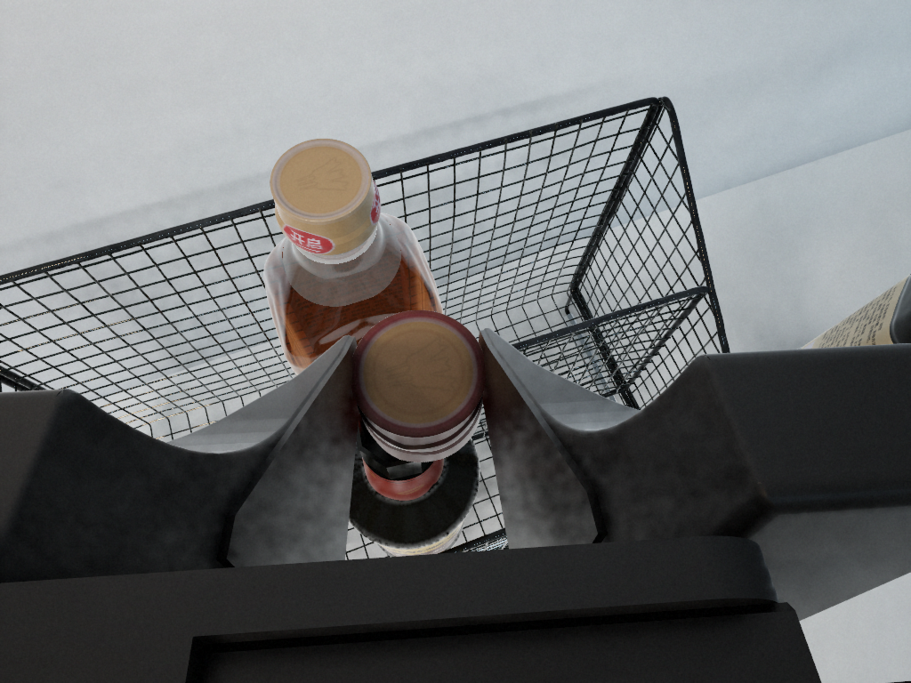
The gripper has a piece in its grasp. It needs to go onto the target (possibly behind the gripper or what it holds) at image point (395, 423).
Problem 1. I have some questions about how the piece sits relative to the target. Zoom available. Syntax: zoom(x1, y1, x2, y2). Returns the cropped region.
zoom(280, 250, 550, 520)
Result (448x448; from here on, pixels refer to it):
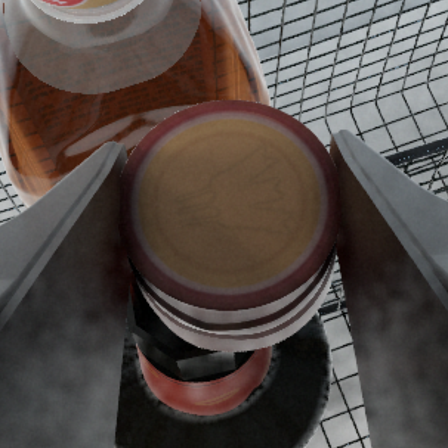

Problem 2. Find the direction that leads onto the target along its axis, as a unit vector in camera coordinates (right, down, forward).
[-0.03, 0.38, 0.92]

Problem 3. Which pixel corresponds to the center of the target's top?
(192, 287)

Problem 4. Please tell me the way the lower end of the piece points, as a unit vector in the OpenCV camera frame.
[-0.01, 0.42, 0.91]

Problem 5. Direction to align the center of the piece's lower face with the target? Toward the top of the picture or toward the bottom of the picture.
up

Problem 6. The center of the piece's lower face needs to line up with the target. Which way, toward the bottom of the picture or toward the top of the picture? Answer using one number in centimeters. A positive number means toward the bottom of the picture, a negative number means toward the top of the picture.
-0.16

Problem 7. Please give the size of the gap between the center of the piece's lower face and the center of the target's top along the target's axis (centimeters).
2.60 cm

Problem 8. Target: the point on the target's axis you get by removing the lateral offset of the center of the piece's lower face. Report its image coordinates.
(182, 246)

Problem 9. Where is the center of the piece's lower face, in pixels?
(235, 256)

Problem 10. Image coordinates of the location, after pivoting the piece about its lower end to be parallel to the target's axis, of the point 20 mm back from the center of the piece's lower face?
(232, 216)

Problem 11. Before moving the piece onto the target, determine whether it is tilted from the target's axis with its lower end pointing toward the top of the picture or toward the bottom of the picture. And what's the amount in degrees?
down, 2°

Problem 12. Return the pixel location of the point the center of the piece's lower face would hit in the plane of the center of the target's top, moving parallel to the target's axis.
(239, 296)

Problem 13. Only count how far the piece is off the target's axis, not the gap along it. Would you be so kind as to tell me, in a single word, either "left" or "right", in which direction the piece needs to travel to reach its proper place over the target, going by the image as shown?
left

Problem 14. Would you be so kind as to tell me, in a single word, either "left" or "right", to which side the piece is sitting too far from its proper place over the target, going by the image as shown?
right
